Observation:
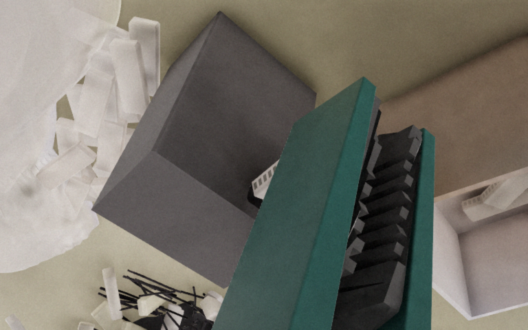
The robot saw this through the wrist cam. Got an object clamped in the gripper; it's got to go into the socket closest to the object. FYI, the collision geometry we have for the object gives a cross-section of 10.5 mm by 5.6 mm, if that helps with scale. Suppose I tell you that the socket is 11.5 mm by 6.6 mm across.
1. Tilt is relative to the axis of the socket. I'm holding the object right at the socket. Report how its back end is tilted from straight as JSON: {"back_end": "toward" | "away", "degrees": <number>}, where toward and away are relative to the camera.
{"back_end": "away", "degrees": 5}
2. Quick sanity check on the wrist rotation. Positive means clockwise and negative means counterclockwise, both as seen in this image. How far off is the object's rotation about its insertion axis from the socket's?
-19°
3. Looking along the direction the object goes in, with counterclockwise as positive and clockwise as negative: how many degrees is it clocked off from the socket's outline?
19°
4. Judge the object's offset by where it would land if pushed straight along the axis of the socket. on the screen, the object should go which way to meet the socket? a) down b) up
a
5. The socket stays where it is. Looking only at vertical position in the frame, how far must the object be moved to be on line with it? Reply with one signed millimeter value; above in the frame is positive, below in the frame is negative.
-2 mm
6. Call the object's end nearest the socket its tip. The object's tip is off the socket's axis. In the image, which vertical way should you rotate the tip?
Up
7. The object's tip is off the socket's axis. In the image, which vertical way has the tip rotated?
Down
